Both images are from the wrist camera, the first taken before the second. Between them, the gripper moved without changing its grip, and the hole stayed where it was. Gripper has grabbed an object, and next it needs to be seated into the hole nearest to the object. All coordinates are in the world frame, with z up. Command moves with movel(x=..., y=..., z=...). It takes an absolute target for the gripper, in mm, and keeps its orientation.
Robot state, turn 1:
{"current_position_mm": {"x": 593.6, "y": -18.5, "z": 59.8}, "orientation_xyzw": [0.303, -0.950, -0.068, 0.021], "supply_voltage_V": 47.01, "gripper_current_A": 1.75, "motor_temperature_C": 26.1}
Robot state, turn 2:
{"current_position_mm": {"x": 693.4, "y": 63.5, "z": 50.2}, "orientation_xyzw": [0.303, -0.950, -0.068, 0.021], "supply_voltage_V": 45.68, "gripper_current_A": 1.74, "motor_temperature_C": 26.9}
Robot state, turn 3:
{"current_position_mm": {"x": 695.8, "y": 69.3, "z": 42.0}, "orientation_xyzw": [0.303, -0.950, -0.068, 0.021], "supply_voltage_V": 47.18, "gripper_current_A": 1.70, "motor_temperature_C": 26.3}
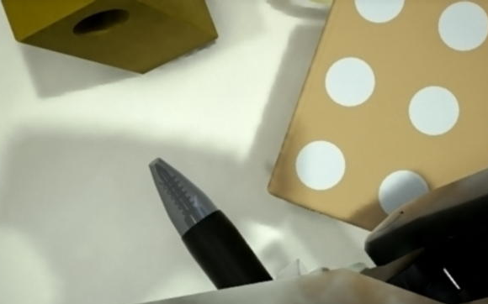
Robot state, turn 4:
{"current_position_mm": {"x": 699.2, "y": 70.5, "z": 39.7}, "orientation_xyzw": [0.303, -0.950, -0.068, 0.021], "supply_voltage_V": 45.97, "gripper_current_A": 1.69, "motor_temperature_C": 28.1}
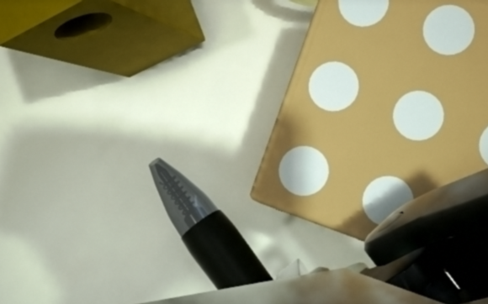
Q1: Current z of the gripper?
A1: 39.7
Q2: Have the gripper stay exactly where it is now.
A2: movel(x=699.2, y=70.5, z=39.7)
